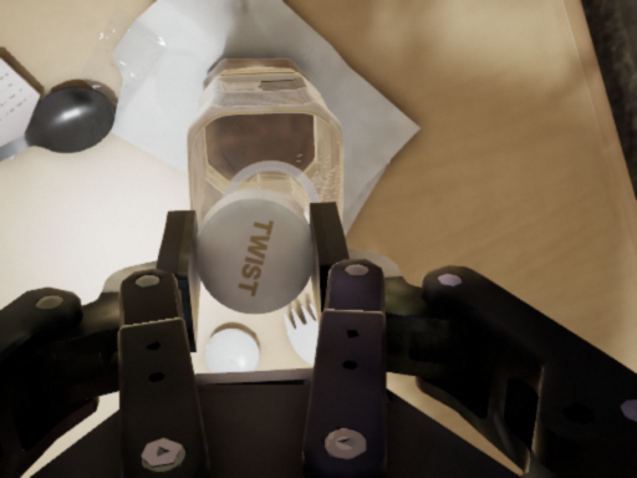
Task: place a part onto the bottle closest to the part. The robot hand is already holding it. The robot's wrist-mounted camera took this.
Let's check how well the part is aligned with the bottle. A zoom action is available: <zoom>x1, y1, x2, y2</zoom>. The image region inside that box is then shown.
<zoom>170, 130, 360, 320</zoom>
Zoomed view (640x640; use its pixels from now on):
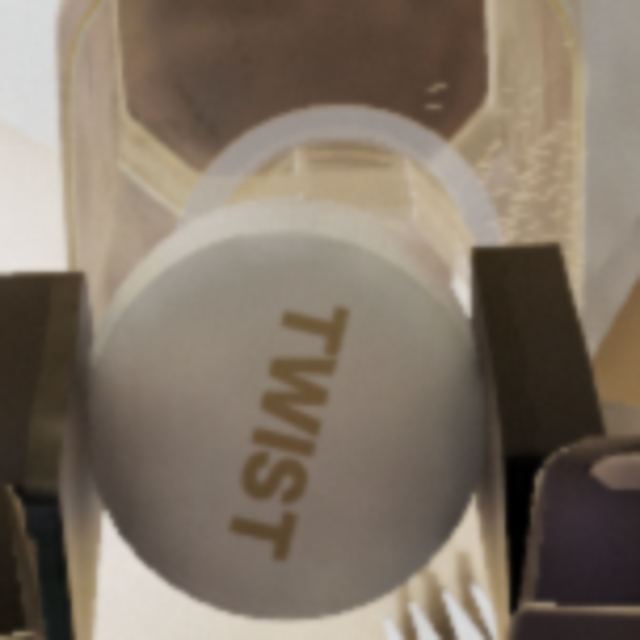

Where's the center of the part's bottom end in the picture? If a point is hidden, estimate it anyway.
[285, 390]

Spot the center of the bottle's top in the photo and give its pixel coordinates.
[349, 333]

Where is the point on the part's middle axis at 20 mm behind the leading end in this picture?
[284, 422]

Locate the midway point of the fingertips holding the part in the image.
[286, 367]

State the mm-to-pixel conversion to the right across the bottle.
11.0

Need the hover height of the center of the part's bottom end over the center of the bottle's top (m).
0.0209 m

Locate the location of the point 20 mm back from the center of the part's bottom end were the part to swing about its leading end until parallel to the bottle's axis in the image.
[290, 485]

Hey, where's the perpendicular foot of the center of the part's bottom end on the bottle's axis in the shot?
[360, 416]

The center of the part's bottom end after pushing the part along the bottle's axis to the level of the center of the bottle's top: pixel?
[281, 309]

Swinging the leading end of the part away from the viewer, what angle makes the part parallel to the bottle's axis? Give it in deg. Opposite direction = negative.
-14

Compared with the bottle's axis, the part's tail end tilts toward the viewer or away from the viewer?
Toward

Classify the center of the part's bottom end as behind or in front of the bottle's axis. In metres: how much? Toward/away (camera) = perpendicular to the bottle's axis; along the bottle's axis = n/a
In front, 0.0029 m
